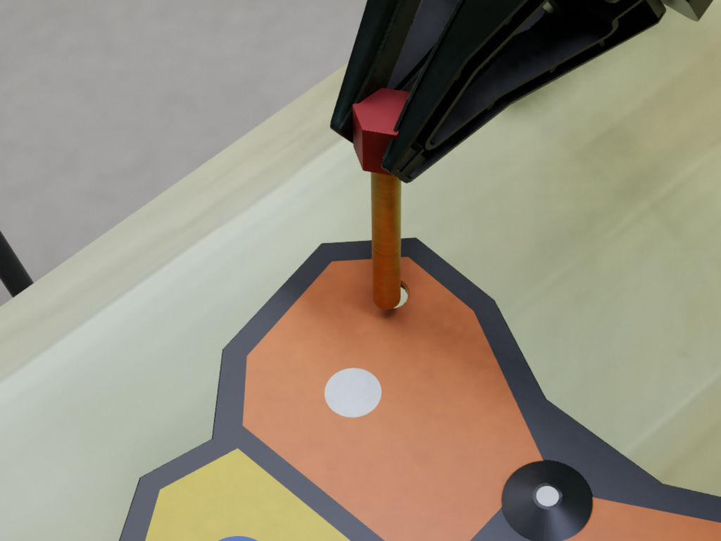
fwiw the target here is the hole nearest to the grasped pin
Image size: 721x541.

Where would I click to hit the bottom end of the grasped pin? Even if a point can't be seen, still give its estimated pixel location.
(386, 301)
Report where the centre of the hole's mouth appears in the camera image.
(391, 293)
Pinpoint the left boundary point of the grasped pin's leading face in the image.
(372, 301)
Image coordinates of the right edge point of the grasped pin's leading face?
(400, 300)
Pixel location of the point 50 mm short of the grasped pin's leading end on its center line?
(386, 191)
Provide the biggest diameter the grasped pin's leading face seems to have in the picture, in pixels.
28 px
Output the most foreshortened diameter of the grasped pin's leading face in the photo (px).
22 px
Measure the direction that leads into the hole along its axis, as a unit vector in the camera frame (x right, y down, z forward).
[0.04, 0.57, 0.82]
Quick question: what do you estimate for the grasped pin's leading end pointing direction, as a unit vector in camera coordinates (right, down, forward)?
[0.02, 0.59, 0.80]
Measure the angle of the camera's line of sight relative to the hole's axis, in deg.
34°
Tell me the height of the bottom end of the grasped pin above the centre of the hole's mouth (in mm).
3.7 mm
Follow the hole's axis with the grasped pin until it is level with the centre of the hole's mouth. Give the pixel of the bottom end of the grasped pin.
(386, 308)
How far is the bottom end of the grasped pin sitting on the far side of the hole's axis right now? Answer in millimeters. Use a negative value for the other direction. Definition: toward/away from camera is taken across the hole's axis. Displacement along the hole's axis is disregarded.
-5.0
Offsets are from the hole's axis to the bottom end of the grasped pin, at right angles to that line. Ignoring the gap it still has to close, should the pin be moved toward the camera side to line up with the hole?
No
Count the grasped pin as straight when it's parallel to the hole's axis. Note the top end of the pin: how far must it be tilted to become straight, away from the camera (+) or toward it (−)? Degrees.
-2°
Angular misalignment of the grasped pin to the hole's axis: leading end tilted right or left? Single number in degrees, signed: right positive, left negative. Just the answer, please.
-1
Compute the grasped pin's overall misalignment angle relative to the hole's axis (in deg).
2°
